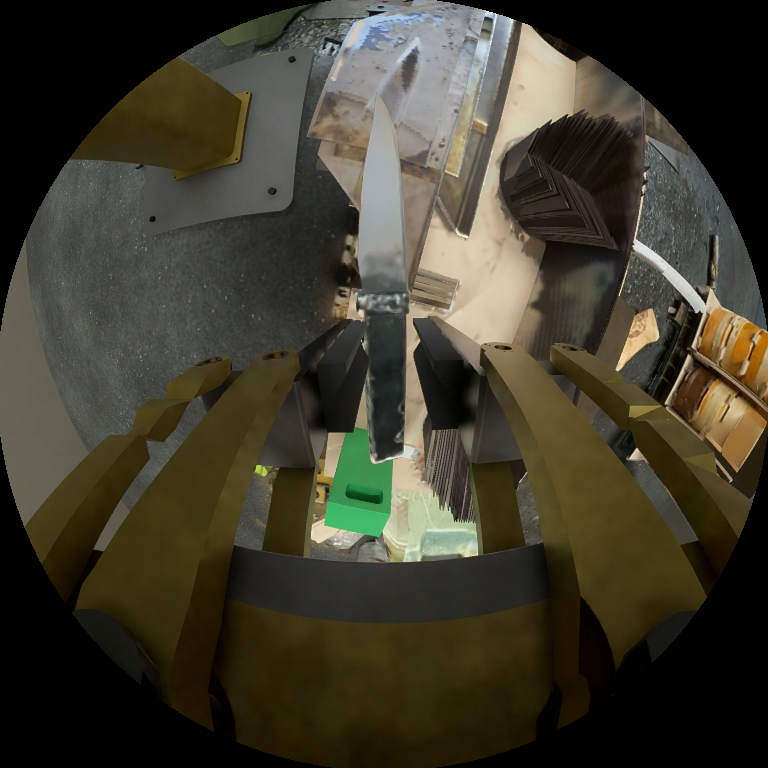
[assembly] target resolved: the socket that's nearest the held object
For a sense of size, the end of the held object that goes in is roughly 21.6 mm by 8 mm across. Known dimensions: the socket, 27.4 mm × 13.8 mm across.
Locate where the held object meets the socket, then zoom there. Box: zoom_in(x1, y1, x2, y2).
zoom_in(260, 320, 480, 540)
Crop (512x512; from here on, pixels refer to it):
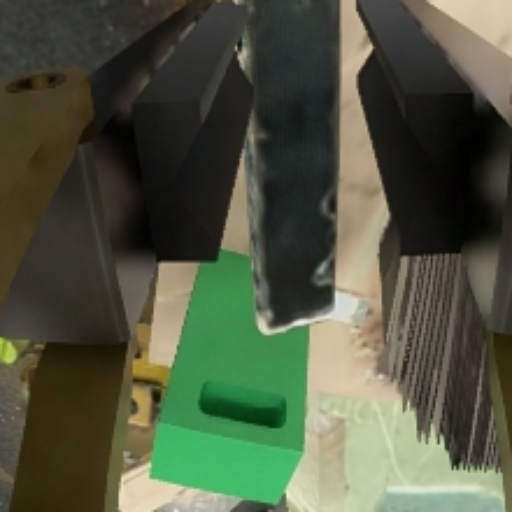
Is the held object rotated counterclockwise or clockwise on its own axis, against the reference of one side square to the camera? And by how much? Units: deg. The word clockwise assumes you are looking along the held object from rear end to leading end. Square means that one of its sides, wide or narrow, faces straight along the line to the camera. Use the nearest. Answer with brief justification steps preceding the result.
Across its leading end, its midline runs from (258, 330) to (331, 313)
Square to the camera, that would run from (257, 322) to (334, 320)
So it's rolled about 18° counterclockwise
Final answer: counterclockwise, 18 degrees
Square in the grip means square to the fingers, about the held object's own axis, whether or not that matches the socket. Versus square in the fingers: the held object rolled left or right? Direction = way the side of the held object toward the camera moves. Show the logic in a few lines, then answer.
Across its leading end, its midline runs from (258, 330) to (331, 313)
Square in the fingers, that would run from (257, 322) to (334, 321)
So it's rolled about 19° right
Final answer: right
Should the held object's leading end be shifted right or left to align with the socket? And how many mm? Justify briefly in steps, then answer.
Leading end at (295, 322), socket at (243, 404)
Gap along the axis ≈ 36.4 mm
Pushed straight in, it lands at (266, 399)
Its miss has a component of 20.2 px right
Scale that way ≈ 3.24 px/mm
Offset = 20.2 / 3.24 = 6.2 mm
Final answer: left, 6.2 mm
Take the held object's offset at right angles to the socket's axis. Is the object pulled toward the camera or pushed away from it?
pushed
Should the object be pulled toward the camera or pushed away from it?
pulled
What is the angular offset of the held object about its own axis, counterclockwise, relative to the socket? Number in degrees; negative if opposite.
21
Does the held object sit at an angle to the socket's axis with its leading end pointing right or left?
right
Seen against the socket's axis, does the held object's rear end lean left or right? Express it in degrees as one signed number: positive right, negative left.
-15
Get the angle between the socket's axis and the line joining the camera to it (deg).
38 degrees
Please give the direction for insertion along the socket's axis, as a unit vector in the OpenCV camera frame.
[-0.24, 0.84, 0.48]
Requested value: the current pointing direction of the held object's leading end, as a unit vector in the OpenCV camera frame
[0.02, 0.88, 0.47]
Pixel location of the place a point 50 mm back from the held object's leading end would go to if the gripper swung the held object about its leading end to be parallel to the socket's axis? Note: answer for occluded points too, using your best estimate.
(349, 171)
